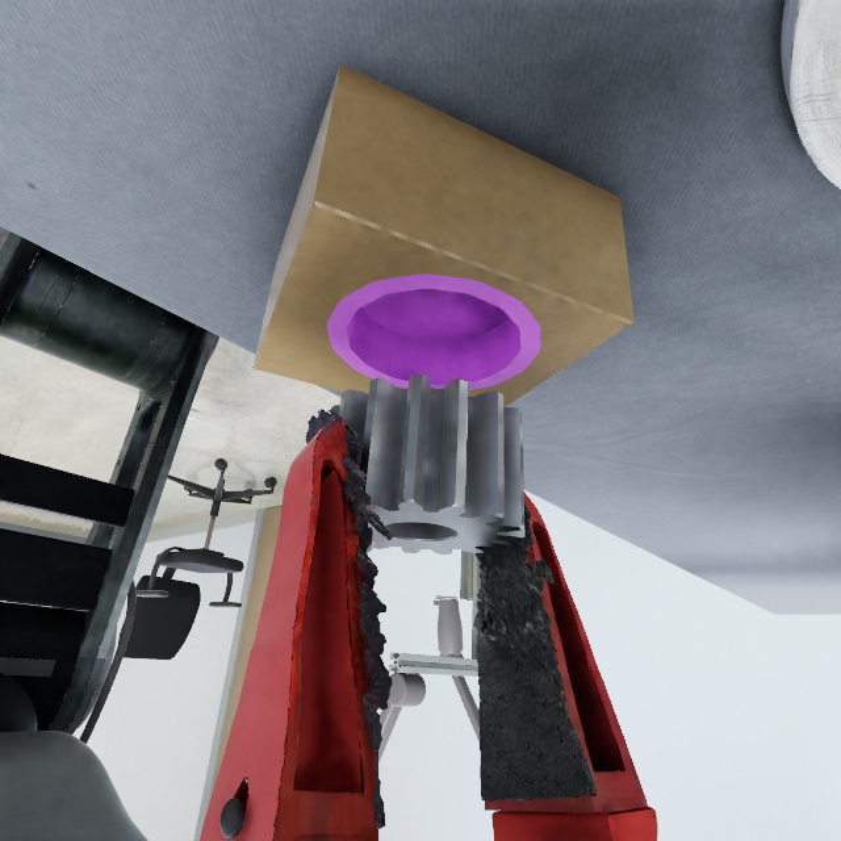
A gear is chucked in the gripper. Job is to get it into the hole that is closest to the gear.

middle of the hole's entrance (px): (433, 343)
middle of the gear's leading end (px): (426, 421)
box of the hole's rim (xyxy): [347, 289, 520, 384]
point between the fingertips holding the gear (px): (416, 467)
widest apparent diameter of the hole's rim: 174 px
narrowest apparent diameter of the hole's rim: 95 px
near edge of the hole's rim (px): (437, 289)
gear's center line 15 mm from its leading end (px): (422, 485)
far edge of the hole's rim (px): (430, 384)
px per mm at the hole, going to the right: 3.9
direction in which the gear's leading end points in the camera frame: [0.06, -0.90, 0.43]
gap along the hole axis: 25 mm
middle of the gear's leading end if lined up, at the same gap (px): (427, 434)
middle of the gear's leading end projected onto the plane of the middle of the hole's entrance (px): (433, 328)
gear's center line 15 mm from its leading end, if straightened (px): (422, 486)
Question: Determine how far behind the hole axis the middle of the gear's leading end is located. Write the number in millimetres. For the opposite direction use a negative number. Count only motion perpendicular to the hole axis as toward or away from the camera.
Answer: -7
